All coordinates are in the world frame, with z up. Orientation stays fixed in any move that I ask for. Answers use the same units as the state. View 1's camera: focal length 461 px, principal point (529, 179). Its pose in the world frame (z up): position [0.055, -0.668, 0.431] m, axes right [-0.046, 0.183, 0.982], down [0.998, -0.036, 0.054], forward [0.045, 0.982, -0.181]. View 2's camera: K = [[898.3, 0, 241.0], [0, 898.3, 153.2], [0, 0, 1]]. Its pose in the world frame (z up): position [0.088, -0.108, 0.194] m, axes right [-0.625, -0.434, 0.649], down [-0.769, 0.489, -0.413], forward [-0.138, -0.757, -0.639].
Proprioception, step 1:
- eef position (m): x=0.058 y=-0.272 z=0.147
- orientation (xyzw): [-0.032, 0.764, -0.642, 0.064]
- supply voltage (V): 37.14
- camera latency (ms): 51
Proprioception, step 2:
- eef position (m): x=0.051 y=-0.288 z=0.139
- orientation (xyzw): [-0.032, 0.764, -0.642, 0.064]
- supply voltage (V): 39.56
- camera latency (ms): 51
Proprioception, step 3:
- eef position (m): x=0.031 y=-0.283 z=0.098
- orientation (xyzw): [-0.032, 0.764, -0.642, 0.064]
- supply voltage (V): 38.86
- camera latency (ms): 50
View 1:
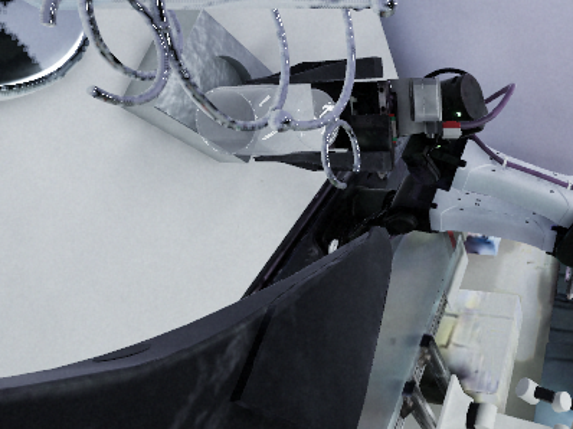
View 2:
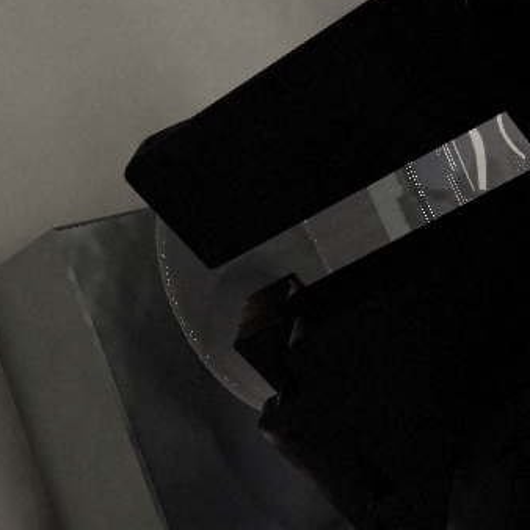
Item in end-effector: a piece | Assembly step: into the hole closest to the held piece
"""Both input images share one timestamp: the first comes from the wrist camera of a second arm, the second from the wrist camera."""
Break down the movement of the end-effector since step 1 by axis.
x=-0.027 y=-0.011 z=-0.049
